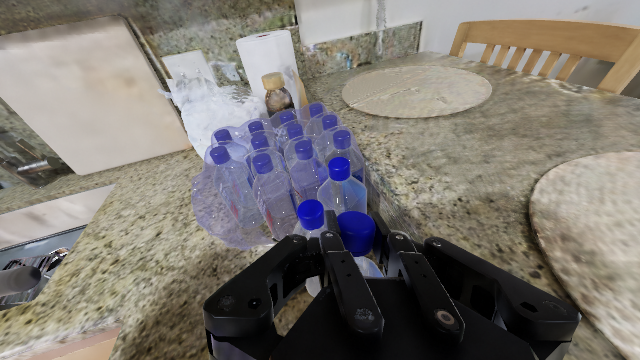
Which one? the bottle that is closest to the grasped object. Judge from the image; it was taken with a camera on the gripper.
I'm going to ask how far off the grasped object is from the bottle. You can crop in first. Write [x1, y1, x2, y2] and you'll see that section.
[300, 230, 400, 330]
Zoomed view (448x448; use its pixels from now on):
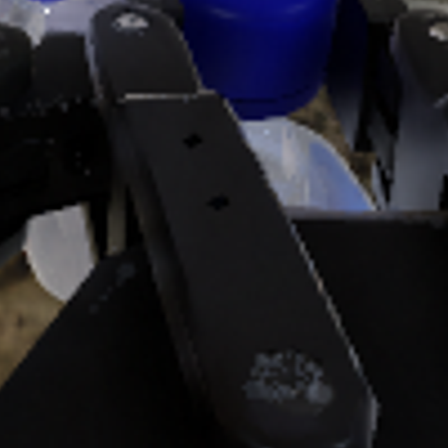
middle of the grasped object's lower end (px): [235, 57]
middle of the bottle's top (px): [238, 156]
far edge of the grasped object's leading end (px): [227, 1]
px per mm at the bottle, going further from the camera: 5.3
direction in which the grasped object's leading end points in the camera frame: [-0.03, 0.91, 0.41]
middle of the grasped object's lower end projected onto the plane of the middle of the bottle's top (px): [241, 139]
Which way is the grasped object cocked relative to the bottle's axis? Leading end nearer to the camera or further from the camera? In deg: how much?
nearer, 18°
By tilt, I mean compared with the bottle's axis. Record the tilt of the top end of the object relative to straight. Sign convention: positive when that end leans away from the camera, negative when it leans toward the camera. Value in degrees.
18°
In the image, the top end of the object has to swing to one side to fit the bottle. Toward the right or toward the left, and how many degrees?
Toward the left, 8°
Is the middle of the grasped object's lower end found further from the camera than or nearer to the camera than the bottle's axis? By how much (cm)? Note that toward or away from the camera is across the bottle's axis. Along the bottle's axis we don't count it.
further, 0.3 cm
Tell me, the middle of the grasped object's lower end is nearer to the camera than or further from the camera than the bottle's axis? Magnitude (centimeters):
further, 0.3 cm
